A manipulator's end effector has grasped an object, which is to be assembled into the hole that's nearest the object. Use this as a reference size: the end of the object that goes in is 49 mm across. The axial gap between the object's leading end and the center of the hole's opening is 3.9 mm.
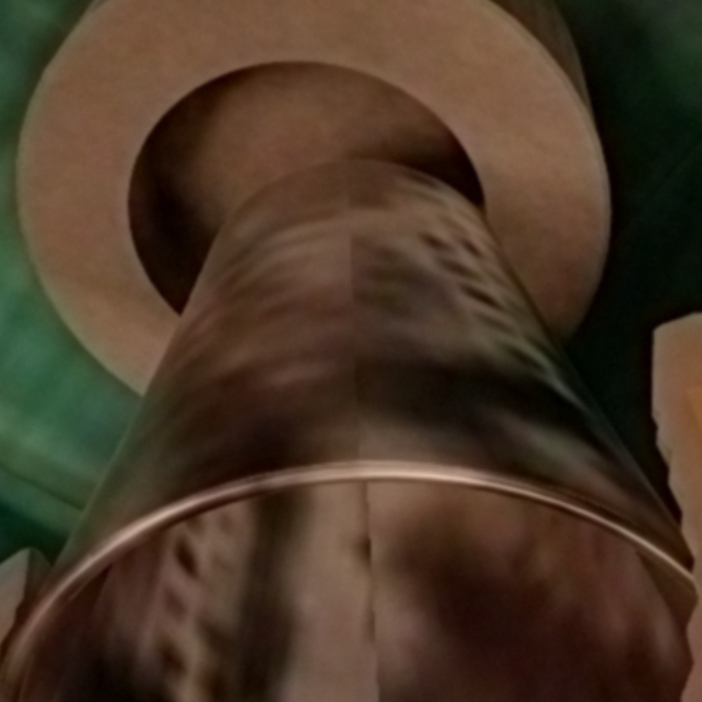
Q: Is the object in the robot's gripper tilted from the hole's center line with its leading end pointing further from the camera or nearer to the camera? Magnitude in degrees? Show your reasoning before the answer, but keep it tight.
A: If it were straight, the object would be seen about 35° from end-on
It's seen about 34° from end-on
Its rear end leans 35 - 34 = 1° nearer to the camera, so its leading end points further from the camera
Answer: further, 1°

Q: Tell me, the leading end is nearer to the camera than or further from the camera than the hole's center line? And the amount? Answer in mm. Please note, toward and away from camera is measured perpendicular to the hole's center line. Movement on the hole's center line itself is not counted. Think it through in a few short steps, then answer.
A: Leading end at (355, 284), hole at (304, 224)
Gap along the axis ≈ 3.9 mm
Pushed straight in, it lands at (356, 269)
Its miss has a component of 35.8 px further from the camera
Scale that way ≈ 5.56 px/mm
Offset = 35.8 / 5.56 = 6.4 mm
Answer: further, 6.4 mm

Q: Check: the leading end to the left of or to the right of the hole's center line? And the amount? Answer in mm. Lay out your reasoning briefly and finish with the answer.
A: Leading end at (355, 284), hole at (304, 224)
Gap along the axis ≈ 3.9 mm
Pushed straight in, it lands at (356, 269)
Its miss has a component of 58.5 px to the right
Scale that way ≈ 6.62 px/mm
Offset = 58.5 / 6.62 = 8.8 mm
Answer: right, 8.8 mm

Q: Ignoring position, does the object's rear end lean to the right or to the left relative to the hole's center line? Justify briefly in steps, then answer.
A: Leading end at (355, 284)
50 mm back along its center line: (368, 540)
If it were straight, that would be at (326, 542)
The difference has a component of 41.0 px to the right
At about 8.99 px/mm, that's 41.0 / 8.99 = 4.6 mm
Its rear end leans asin(4.6 / 50) = 5° that way, so its leading end points to the left
Answer: right

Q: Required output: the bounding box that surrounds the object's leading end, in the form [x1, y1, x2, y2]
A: [209, 155, 502, 400]

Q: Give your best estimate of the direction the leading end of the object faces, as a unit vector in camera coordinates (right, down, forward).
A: [0.03, -0.41, 0.91]

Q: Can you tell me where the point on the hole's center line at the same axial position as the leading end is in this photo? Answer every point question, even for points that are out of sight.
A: (301, 238)
